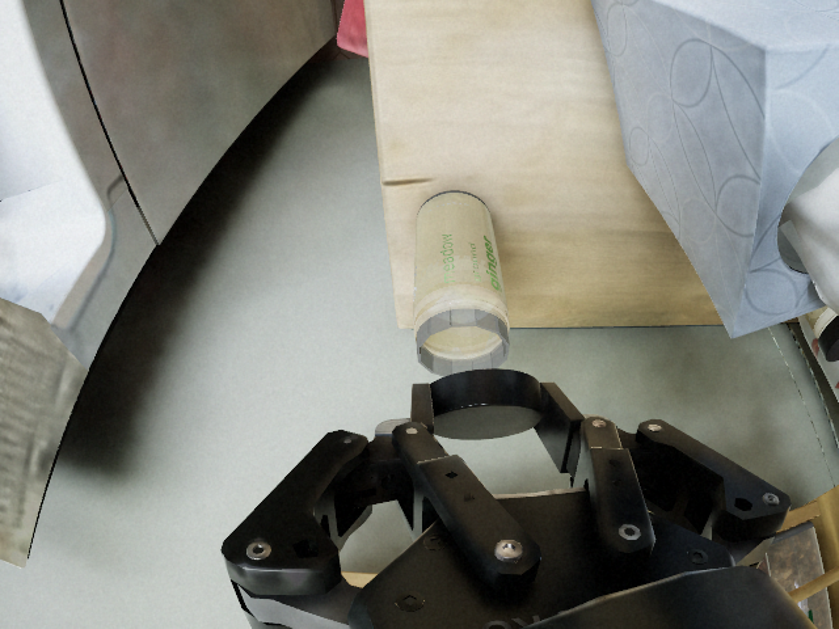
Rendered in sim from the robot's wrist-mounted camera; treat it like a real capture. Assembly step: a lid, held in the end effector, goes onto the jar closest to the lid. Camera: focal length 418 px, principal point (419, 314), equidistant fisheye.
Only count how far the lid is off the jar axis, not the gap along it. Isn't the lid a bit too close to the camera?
Yes
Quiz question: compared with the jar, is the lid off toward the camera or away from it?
Toward it
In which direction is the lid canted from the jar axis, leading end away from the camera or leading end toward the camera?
Toward
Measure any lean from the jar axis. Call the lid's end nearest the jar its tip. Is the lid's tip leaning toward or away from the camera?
It's leaning toward the camera.
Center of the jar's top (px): (463, 354)
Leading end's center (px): (481, 392)
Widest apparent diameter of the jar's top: 93 px
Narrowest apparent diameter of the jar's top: 54 px
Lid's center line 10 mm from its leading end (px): (483, 415)
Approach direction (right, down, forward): [0.02, -0.76, 0.65]
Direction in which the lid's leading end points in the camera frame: [0.00, -0.85, 0.53]
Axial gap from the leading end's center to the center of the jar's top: 22.2 mm
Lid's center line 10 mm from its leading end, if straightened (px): (483, 414)
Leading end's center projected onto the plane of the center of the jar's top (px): (478, 349)
